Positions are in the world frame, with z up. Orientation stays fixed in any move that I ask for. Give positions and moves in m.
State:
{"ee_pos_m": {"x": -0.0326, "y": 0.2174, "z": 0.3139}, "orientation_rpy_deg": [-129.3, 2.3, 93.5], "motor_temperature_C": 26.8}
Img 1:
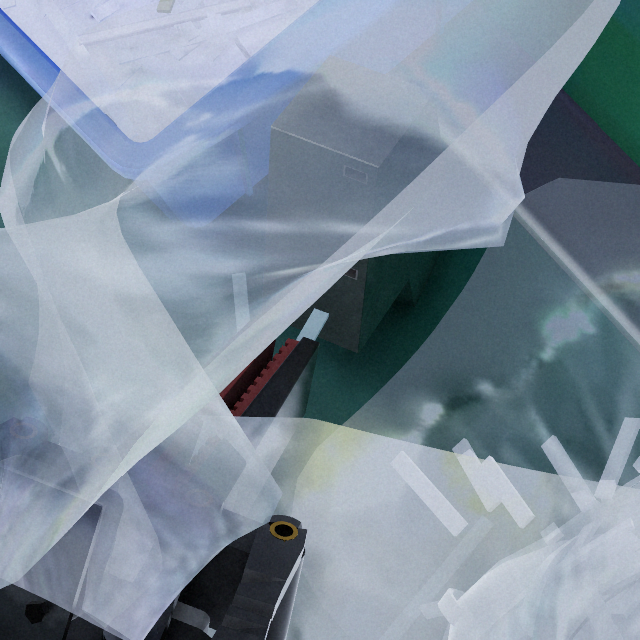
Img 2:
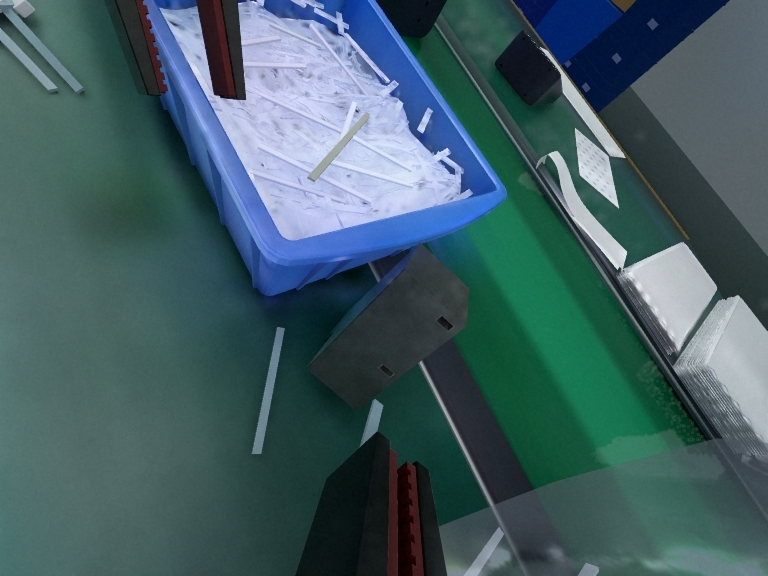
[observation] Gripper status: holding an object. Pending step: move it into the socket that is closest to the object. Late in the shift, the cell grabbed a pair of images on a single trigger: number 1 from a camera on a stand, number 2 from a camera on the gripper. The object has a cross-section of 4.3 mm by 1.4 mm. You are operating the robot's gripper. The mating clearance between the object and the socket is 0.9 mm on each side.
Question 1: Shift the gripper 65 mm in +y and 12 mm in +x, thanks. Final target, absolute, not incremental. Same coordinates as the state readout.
{"x": -0.0206, "y": 0.2824, "z": 0.3139}
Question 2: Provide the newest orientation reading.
[-129.3, 2.3, 93.5]
